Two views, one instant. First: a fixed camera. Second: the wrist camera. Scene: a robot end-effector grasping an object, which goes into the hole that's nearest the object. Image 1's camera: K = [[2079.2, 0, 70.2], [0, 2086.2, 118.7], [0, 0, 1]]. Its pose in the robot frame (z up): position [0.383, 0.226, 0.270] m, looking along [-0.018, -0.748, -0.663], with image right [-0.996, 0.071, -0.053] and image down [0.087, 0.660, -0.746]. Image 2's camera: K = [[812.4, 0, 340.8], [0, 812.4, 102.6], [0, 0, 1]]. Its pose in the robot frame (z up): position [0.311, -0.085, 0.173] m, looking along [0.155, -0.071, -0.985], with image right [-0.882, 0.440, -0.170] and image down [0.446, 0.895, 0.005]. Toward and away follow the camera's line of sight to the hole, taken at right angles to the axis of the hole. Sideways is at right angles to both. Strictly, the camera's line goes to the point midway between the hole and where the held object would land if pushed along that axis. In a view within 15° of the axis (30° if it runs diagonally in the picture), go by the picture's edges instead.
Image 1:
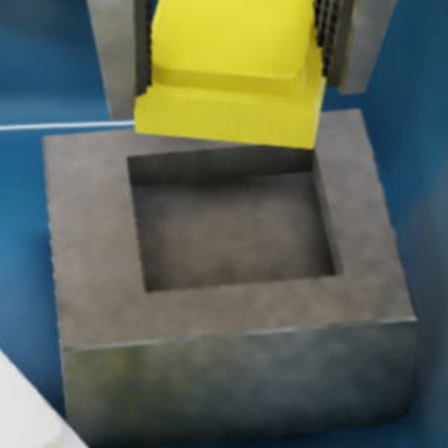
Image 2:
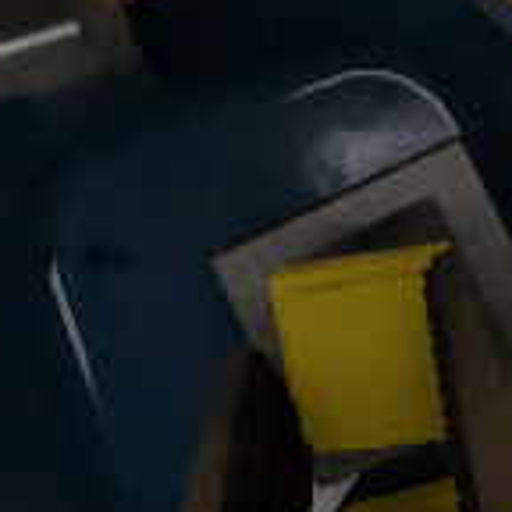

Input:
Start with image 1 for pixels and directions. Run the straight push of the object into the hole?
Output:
Not yet. Twist the object 16.3 deg counterclockwise, as seen from its back end. Then guide it straight in.
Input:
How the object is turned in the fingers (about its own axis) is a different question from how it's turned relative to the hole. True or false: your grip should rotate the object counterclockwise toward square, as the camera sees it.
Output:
True
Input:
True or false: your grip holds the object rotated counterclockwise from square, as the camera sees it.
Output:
False
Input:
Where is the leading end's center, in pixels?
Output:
(237, 82)
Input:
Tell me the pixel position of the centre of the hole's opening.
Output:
(231, 213)
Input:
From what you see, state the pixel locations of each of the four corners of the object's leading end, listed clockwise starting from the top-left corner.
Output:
(166, 19), (334, 33), (313, 150), (134, 133)
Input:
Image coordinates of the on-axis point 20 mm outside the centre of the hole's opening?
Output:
(231, 134)
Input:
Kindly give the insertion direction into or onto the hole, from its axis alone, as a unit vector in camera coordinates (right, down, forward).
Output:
[0.05, 0.75, 0.66]
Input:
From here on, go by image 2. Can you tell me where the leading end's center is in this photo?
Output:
(379, 338)
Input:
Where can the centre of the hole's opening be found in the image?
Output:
(394, 304)
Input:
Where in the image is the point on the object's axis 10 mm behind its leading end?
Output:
(371, 356)
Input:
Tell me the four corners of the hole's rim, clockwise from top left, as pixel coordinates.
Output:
(286, 263), (432, 193), (508, 347), (357, 413)
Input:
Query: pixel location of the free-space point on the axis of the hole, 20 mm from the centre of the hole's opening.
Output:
(384, 330)
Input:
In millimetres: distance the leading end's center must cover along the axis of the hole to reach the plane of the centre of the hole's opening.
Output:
31 mm
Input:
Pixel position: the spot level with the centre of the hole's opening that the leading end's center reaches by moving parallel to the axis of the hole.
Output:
(396, 297)
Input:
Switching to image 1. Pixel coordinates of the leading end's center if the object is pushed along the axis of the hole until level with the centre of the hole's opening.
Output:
(237, 208)
